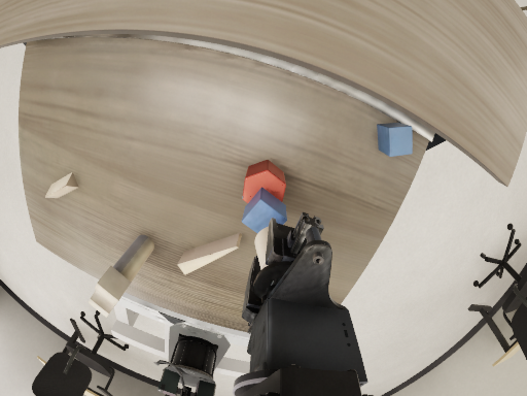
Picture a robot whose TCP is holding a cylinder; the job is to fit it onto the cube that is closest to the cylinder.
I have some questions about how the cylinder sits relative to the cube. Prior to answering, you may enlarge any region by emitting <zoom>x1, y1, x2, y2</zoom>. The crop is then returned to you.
<zoom>220, 180, 330, 290</zoom>
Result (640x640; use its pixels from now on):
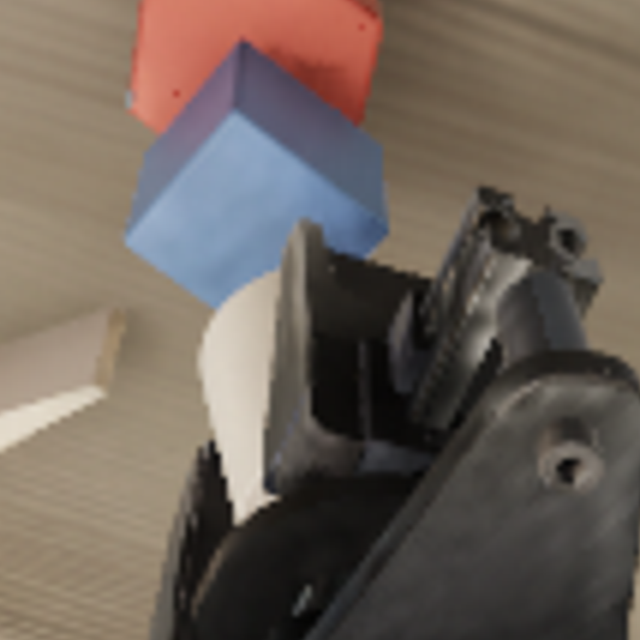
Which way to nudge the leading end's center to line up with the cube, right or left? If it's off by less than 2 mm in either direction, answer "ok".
left
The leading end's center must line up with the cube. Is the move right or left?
left
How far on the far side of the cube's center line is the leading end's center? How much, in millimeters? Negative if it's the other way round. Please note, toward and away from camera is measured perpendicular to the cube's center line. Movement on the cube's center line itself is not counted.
2.8
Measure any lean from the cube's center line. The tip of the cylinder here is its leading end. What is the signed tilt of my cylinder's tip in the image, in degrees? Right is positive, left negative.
-13°
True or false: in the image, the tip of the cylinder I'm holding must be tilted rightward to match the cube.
True
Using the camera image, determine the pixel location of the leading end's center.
(309, 352)
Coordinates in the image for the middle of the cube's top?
(256, 239)
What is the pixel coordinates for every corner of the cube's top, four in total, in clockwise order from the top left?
(234, 109), (399, 234), (276, 356), (115, 244)
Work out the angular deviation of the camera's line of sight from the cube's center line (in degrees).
30
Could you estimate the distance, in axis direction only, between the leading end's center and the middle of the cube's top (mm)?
24.4
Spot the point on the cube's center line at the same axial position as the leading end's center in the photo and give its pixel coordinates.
(250, 333)
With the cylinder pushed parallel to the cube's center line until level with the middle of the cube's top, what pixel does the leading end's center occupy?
(308, 257)
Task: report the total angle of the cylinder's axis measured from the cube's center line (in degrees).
14
